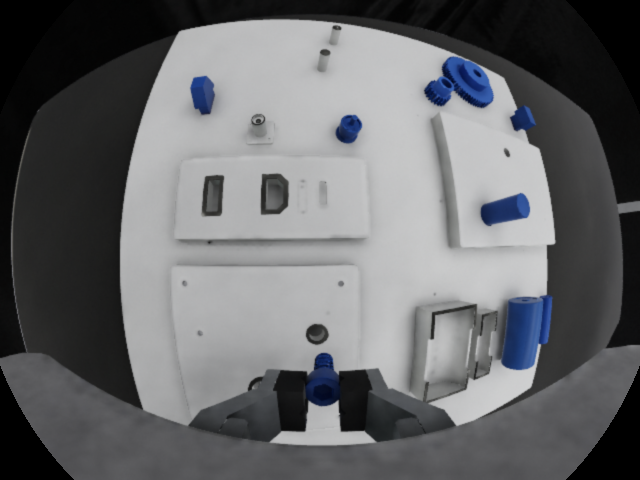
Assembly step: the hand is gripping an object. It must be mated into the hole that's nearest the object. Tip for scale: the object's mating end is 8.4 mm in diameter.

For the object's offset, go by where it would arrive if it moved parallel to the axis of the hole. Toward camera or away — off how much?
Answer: 4 mm away from the camera.

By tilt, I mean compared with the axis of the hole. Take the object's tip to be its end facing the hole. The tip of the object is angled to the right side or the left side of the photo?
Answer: It is angled to the right side.

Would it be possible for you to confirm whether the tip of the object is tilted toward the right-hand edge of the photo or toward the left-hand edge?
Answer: It is tilted toward the right-hand edge.

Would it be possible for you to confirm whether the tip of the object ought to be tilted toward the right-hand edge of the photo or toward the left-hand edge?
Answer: It ought to be tilted toward the left-hand edge.

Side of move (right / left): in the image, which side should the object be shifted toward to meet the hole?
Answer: Right

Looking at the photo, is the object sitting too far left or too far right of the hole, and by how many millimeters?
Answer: Too far left, 1 mm

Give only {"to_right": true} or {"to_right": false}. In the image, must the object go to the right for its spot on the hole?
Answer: {"to_right": true}
